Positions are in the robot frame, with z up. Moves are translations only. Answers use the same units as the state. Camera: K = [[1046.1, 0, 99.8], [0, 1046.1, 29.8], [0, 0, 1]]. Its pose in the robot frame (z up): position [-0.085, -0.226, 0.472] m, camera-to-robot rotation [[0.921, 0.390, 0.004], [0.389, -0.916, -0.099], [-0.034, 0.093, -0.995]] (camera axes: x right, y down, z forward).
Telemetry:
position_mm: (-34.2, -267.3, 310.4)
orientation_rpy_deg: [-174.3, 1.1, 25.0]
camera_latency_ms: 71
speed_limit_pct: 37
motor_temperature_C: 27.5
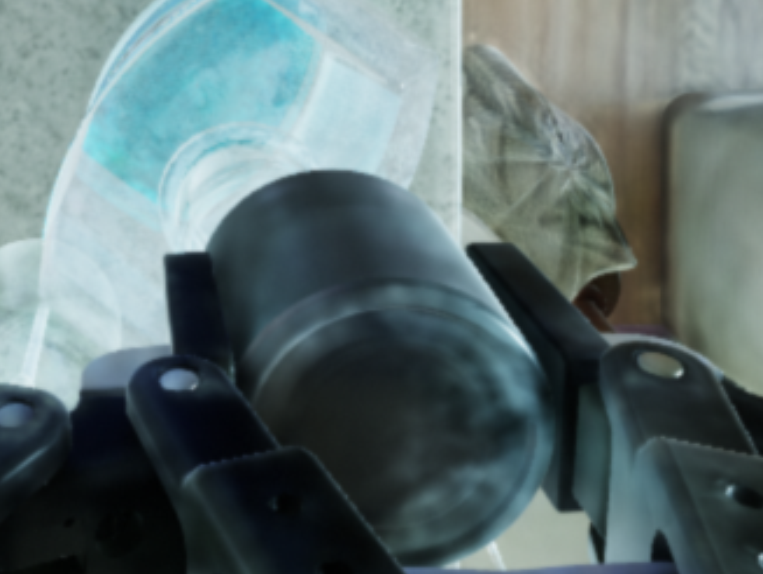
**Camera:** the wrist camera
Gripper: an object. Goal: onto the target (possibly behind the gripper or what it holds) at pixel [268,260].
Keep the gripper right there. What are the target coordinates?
(-34.2, -267.3, 310.4)
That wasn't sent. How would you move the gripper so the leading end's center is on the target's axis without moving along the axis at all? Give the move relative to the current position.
(-0.6, -9.9, 0.0)
